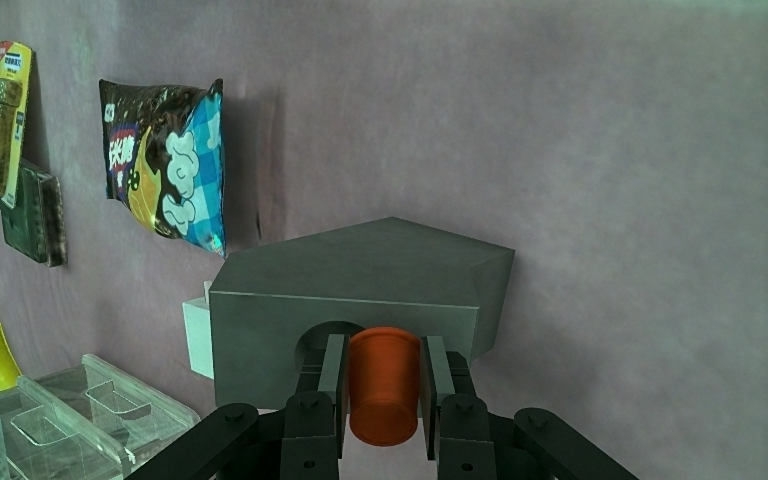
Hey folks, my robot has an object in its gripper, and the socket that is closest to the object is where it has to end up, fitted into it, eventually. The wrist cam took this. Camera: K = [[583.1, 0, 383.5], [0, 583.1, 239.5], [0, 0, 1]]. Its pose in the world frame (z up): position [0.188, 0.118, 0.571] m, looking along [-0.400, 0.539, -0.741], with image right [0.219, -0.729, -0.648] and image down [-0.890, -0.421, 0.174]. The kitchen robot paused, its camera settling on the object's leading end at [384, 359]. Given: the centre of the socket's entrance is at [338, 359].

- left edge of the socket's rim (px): [293, 356]
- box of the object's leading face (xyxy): [340, 325, 428, 390]
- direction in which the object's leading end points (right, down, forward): [0.01, -0.54, 0.84]

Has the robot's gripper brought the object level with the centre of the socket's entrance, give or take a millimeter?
no
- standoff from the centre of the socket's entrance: 7.0 mm
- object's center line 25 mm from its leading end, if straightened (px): [384, 406]
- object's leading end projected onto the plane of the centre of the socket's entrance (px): [384, 347]

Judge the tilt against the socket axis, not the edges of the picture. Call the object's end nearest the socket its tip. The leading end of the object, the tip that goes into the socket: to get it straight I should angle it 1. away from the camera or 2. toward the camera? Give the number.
1

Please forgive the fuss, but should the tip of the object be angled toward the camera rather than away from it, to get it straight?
No

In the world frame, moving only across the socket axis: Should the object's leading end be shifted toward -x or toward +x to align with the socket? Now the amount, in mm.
-x, 8.6 mm

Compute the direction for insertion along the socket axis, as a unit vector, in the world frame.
[0.00, 0.66, -0.75]

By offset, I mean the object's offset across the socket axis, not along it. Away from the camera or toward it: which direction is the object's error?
Toward the camera.

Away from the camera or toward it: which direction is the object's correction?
Away from the camera.

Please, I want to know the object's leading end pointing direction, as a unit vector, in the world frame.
[0.15, 0.67, -0.73]
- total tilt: 8.6°
